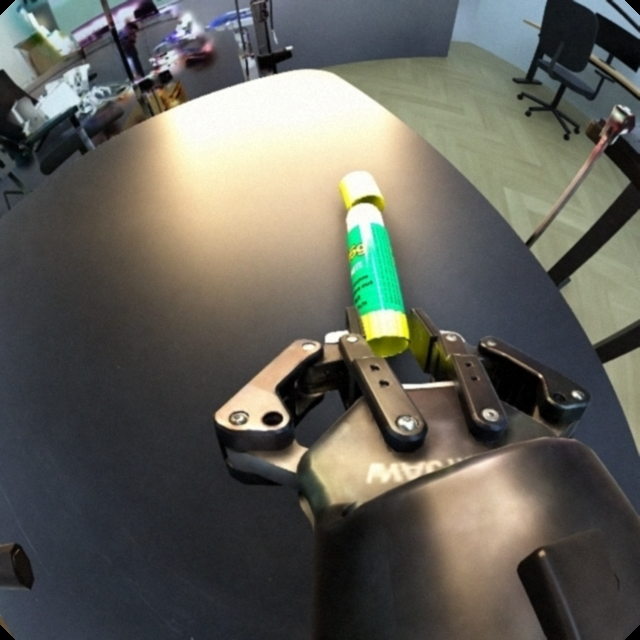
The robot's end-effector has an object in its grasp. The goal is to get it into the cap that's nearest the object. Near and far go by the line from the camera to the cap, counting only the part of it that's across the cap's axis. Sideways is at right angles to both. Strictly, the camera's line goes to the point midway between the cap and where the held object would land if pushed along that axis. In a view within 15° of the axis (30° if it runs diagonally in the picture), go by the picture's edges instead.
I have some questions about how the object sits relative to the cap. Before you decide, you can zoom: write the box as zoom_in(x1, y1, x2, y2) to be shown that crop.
zoom_in(290, 150, 470, 330)
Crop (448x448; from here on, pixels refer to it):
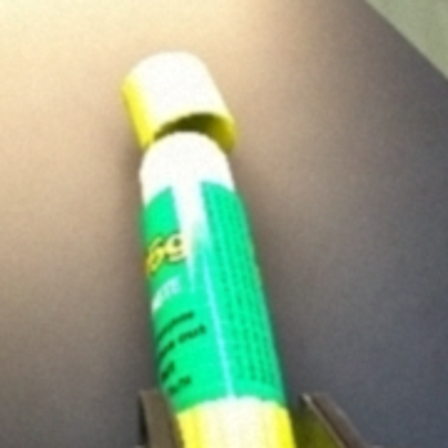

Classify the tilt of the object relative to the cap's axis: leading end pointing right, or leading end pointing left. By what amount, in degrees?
Right, 7°

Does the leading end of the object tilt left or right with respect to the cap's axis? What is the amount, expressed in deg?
Right, 7°

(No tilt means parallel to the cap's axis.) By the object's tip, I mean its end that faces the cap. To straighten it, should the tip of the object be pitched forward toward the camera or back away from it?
The tip should be pitched forward toward the camera.

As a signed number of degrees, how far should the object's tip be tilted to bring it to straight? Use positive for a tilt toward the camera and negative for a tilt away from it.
+9°
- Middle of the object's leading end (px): (182, 161)
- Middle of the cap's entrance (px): (191, 145)
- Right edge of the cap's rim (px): (232, 130)
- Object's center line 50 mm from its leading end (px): (204, 285)
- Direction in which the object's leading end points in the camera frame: [-0.03, -0.87, 0.49]
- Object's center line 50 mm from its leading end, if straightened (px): (231, 294)
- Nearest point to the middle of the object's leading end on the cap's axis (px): (196, 158)
